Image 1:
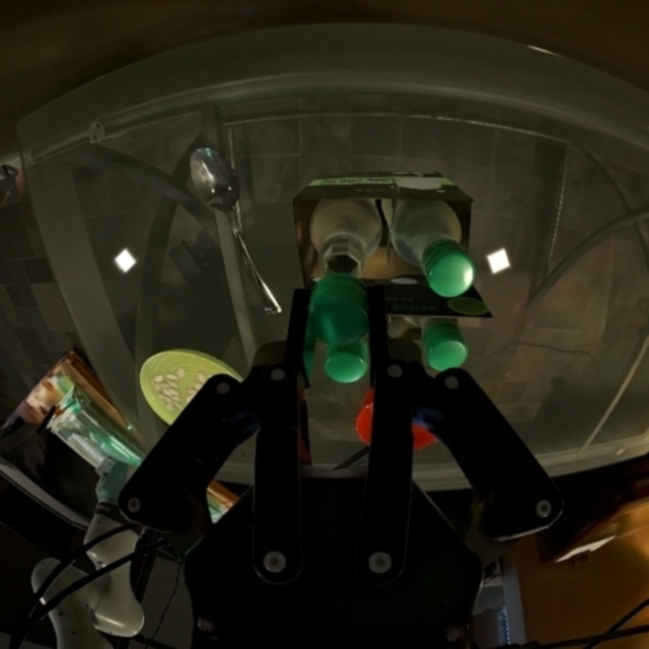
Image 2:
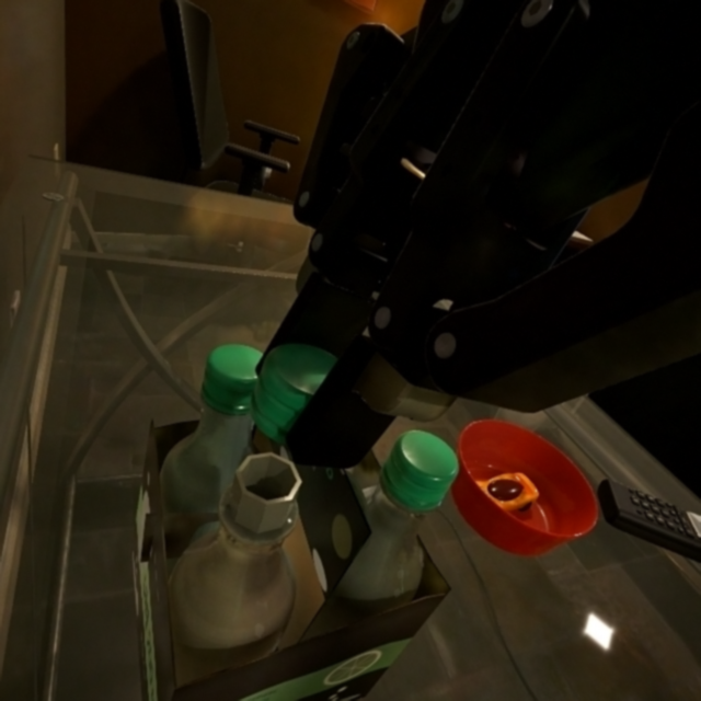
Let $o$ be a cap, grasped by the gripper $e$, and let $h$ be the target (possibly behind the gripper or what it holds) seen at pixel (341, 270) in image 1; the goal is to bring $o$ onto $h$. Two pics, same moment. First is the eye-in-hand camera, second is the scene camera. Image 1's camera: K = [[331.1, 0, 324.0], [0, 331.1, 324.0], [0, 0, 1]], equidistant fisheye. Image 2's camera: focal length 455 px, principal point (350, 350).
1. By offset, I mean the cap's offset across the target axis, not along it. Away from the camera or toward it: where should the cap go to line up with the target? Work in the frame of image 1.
Toward it
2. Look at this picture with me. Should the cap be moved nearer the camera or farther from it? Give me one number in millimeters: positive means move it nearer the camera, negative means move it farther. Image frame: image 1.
+1.6 mm
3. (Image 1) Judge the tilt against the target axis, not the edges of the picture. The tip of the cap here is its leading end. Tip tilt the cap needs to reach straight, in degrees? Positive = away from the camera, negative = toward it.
+4°
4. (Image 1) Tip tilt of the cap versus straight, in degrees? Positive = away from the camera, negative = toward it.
-4°
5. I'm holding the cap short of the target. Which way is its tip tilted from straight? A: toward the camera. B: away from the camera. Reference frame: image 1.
A
